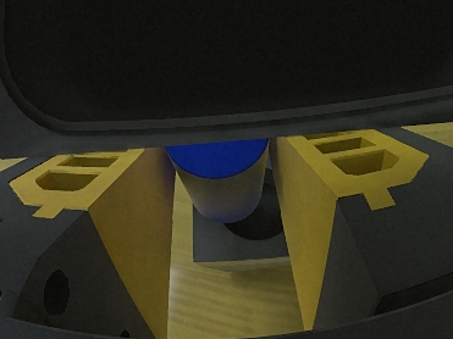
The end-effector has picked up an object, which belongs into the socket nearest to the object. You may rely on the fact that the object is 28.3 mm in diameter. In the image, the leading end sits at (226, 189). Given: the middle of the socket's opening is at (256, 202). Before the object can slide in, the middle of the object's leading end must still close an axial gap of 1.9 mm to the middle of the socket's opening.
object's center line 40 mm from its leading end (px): (219, 152)
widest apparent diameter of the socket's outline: 79 px
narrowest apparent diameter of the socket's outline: 73 px
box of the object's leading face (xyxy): [190, 157, 261, 223]
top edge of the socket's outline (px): (256, 166)
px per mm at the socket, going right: 2.5
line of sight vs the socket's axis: 14°
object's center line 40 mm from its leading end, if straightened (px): (219, 153)
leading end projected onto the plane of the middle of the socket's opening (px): (226, 190)

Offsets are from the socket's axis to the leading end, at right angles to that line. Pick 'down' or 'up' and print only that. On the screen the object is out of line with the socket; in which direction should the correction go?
down
